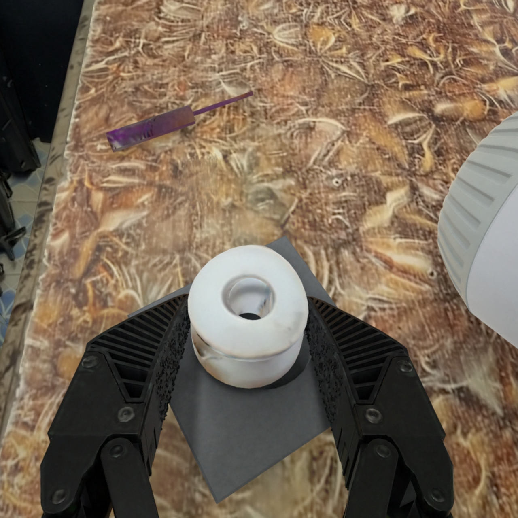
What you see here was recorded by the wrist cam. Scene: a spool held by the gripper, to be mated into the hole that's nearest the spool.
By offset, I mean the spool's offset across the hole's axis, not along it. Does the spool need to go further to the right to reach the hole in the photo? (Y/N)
Y
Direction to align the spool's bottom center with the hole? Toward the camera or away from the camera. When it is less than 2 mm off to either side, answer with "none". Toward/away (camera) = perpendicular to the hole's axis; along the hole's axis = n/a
Away
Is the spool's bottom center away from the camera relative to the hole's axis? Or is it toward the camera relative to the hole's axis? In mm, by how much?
Toward, 2 mm
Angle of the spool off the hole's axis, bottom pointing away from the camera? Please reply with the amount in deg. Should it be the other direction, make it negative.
-9
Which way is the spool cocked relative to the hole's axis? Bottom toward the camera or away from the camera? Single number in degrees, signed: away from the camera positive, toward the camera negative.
-9
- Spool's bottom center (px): (248, 330)
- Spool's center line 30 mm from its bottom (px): (251, 297)
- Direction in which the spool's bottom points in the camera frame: [-0.06, 0.60, 0.80]
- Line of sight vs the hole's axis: 18 degrees
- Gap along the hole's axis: 5 mm
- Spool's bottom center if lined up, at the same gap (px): (264, 326)
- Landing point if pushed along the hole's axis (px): (248, 333)
